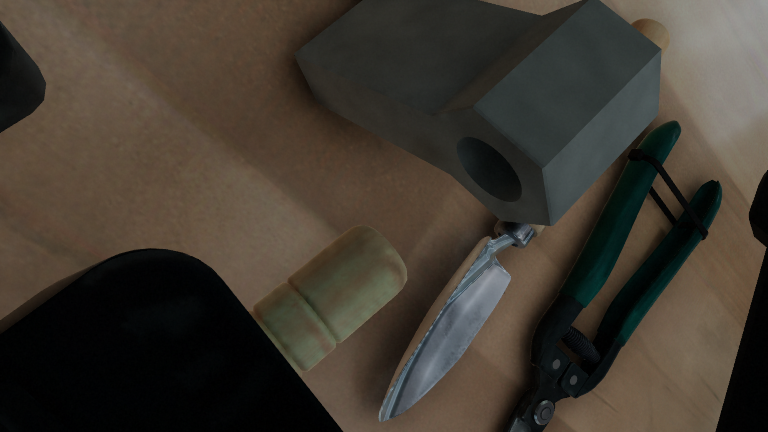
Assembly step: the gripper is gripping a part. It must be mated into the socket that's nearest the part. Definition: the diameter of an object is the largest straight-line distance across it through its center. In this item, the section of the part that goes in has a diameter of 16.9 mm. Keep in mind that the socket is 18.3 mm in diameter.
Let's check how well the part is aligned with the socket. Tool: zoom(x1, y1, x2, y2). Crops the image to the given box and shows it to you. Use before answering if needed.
zoom(260, 92, 600, 432)
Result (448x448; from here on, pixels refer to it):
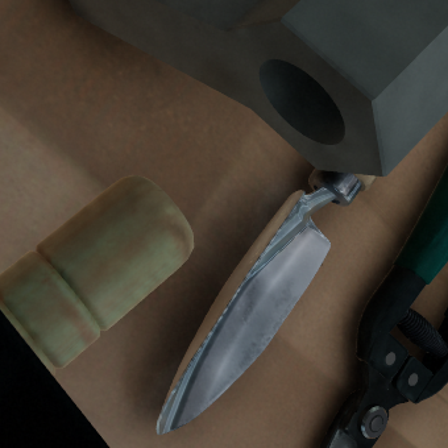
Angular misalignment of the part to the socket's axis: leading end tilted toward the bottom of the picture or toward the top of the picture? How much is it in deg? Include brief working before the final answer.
Leading end at (168, 206)
20 mm back along its center line: (71, 287)
If it were straight, that would be at (77, 294)
The difference has a component of 8.8 px toward the top of the picture
At about 6.53 px/mm, that's 8.8 / 6.53 = 1.3 mm
Its tail end leans asin(1.3 / 20) = 4° that way, so its leading end points toward the bottom of the picture
So: down, 4 degrees
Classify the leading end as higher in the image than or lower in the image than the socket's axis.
higher
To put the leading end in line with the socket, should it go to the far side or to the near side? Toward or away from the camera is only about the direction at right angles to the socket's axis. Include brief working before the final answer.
Leading end at (168, 206), socket at (300, 102)
Gap along the axis ≈ 27.8 mm
Pushed straight in, it lands at (283, 97)
Its miss has a component of 8.4 px to the far side
Scale that way ≈ 2.65 px/mm
Offset = 8.4 / 2.65 = 3.2 mm
So: near side
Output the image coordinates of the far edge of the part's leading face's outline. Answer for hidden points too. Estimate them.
(161, 214)
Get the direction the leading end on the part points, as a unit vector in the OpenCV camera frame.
[0.75, -0.61, 0.27]
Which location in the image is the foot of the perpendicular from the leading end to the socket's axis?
(184, 215)
